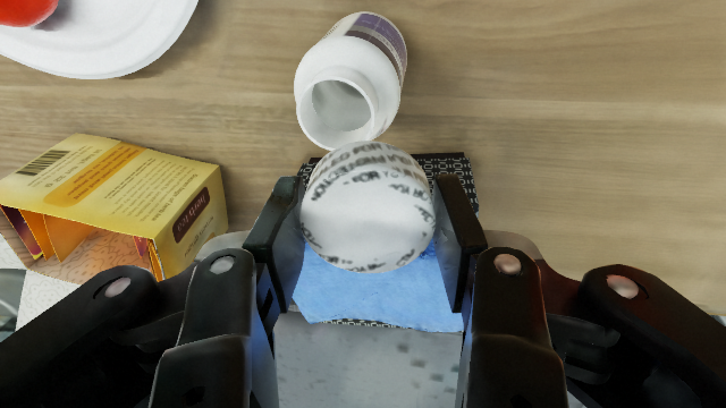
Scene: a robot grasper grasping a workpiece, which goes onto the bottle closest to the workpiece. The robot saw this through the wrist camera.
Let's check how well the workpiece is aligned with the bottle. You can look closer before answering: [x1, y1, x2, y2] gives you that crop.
[220, 60, 490, 330]
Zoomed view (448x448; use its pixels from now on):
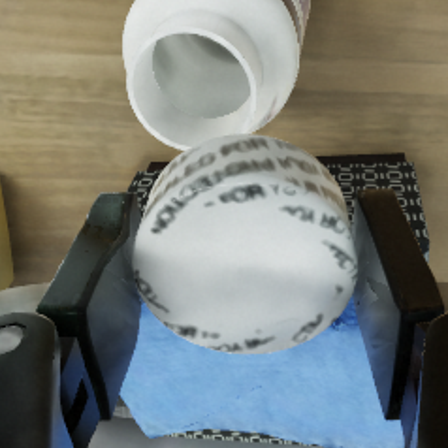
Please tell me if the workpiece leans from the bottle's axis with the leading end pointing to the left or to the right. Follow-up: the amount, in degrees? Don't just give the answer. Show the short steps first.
Leading end at (247, 220)
10 mm back along its center line: (247, 252)
If it were straight, that would be at (239, 253)
The difference has a component of 6.7 px to the right
At about 5.57 px/mm, that's 6.7 / 5.57 = 1.2 mm
Its tail end leans asin(1.2 / 10) = 7° that way, so its leading end points to the left
So: 7° left
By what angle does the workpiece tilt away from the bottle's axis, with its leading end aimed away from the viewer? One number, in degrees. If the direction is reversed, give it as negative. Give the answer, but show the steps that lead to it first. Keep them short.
Leading end at (247, 220)
10 mm back along its center line: (247, 252)
If it were straight, that would be at (239, 253)
The difference has a component of 2.7 px toward the viewer
At about 4.31 px/mm, that's 2.7 / 4.31 = 0.6 mm
Its tail end leans asin(0.6 / 10) = 3° that way, so its leading end points away from the viewer
So: 3
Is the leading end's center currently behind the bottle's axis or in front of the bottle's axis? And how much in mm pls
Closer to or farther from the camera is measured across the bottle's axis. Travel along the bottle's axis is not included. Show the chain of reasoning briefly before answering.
Leading end at (247, 220), bottle at (191, 94)
Gap along the axis ≈ 33.5 mm
Pushed straight on, it lands at (268, 137)
Its miss has a component of 12.1 px away from the viewer
Scale that way ≈ 3.85 px/mm
Offset = 12.1 / 3.85 = 3.1 mm
So: 3.1 mm behind
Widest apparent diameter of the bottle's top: 136 px
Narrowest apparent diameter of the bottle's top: 119 px
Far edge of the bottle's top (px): (173, 148)
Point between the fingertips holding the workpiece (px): (247, 227)
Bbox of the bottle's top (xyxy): [126, 26, 257, 153]
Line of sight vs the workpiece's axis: 35°
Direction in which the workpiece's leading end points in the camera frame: [0.02, -0.60, 0.80]
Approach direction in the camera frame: [0.16, -0.61, 0.78]
